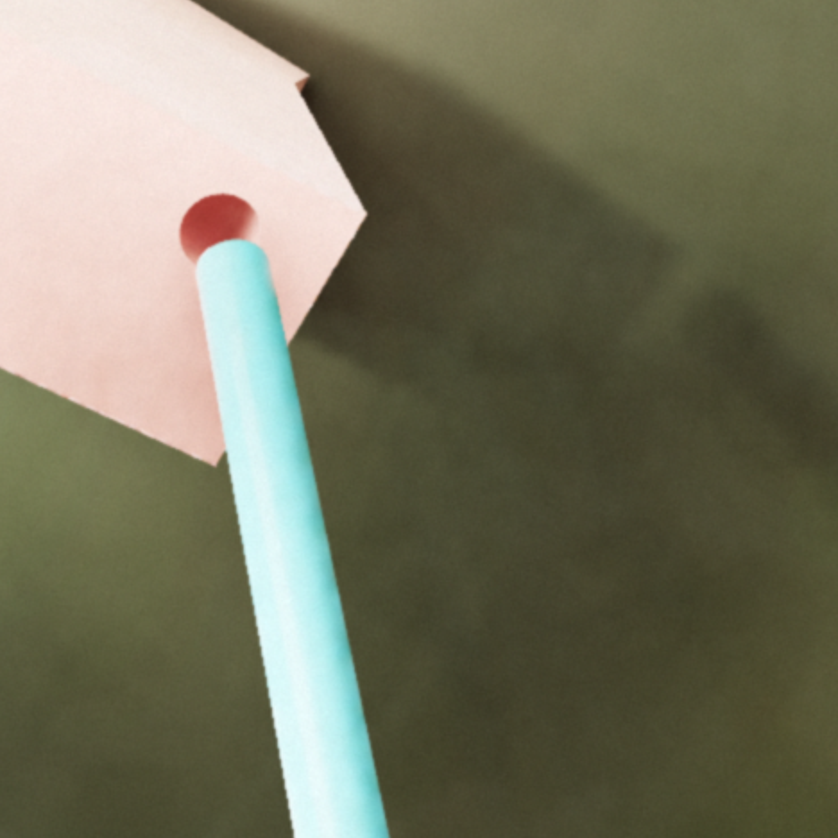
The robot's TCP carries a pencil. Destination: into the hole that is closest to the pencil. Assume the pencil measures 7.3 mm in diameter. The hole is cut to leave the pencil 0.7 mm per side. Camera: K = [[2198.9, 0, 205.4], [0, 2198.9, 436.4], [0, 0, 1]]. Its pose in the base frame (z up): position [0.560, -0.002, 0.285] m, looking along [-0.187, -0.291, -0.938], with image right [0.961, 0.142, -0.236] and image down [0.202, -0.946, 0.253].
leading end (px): (231, 261)
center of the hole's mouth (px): (220, 232)
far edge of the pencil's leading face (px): (242, 285)
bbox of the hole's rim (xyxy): [179, 193, 261, 271]
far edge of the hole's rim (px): (233, 269)
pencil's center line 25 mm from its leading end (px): (269, 458)
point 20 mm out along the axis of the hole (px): (245, 302)
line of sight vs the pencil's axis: 46°
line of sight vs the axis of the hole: 21°
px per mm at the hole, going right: 9.5
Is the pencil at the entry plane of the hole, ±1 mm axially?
no
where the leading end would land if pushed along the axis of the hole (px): (210, 204)
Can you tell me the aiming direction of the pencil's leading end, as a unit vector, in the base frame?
[-0.40, 0.51, -0.76]
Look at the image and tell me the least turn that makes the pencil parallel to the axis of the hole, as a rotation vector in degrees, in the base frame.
[-23, -5, 8]
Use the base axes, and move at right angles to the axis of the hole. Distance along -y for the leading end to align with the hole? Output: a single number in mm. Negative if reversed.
2.9
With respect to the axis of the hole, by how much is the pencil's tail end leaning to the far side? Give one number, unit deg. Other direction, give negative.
24
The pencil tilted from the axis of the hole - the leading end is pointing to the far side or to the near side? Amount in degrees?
24° to the near side
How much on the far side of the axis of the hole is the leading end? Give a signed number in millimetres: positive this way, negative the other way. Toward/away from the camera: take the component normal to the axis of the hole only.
-3.3
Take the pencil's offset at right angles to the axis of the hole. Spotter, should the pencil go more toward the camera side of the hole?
No
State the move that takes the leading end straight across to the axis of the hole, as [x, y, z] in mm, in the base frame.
[1.3, -2.9, -0.9]
